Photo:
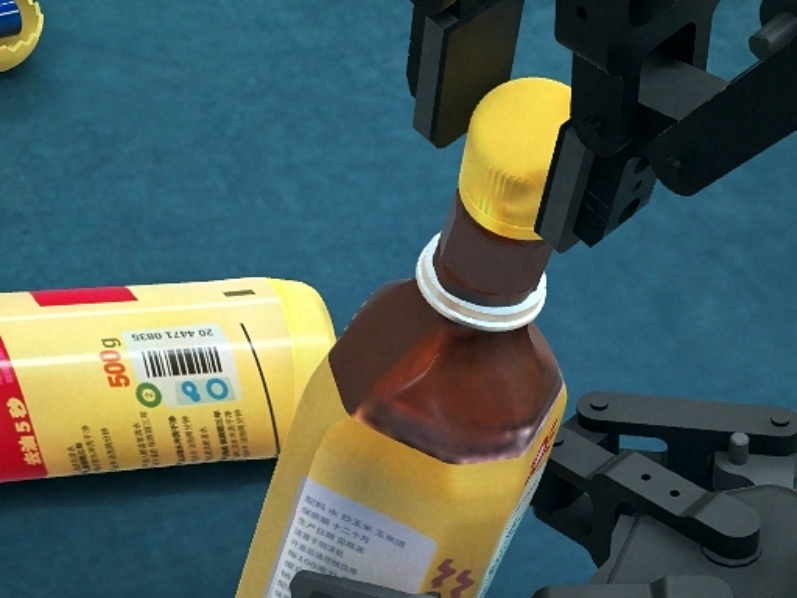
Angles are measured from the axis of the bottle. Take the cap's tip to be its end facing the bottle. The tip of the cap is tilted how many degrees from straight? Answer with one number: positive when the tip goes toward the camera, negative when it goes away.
-14°

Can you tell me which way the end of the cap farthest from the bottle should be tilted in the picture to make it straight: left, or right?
Right

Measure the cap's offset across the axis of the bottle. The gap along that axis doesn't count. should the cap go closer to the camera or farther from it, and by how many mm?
closer to the camera, 2.3 mm

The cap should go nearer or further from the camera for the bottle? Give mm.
Nearer, 2.3 mm.

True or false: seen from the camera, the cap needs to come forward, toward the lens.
True

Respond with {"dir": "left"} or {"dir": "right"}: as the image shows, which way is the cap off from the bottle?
{"dir": "right"}

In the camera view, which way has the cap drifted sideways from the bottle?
To the right
